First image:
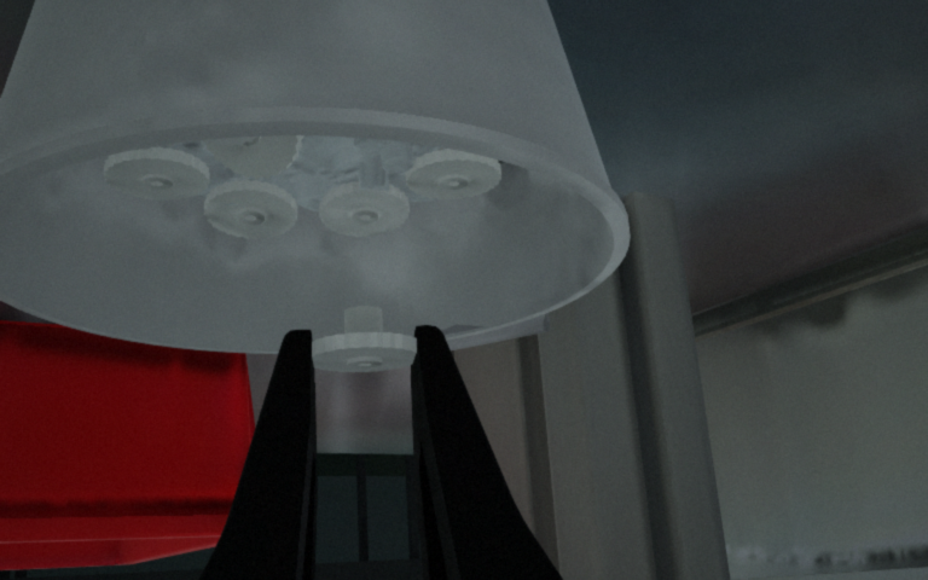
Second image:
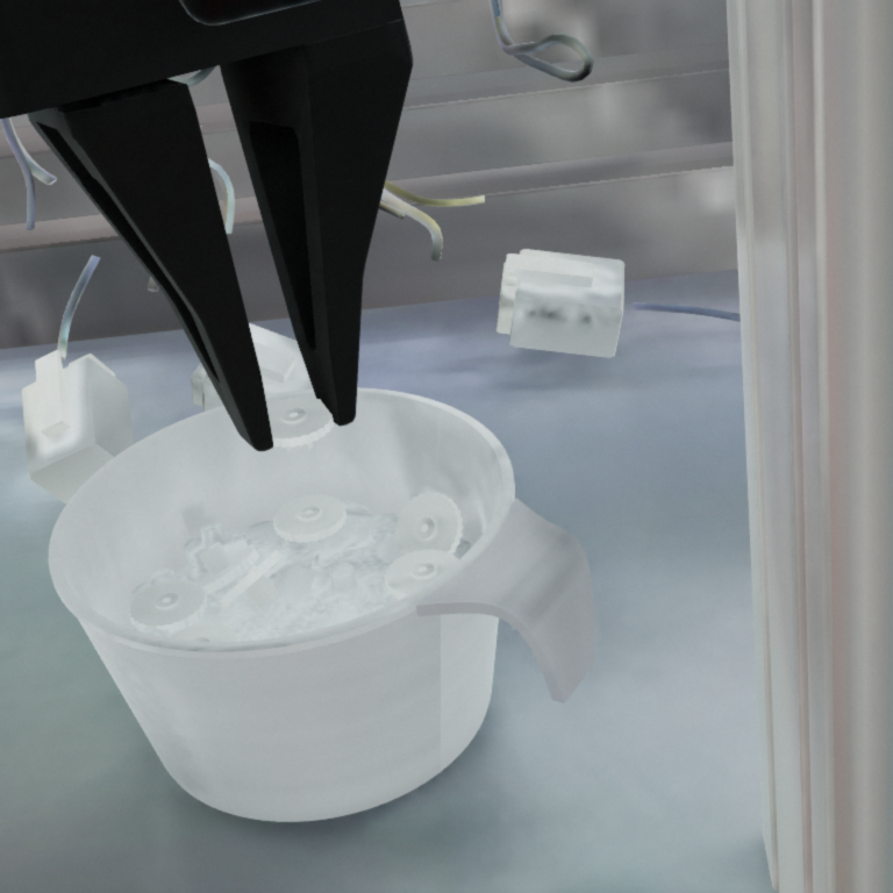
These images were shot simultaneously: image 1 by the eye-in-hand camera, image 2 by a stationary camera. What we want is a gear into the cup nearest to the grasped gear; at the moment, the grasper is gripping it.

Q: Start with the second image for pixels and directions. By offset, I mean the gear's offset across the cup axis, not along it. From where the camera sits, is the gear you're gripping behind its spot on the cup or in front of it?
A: Behind
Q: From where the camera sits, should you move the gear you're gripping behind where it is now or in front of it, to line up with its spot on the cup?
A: In front
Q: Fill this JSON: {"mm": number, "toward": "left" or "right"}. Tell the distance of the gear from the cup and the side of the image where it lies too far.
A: {"mm": 6.0, "toward": "right"}
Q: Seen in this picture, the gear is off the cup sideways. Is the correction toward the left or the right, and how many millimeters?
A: Toward the left, 6.0 mm
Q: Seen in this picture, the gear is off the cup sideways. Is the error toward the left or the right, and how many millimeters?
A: Toward the right, 6.0 mm
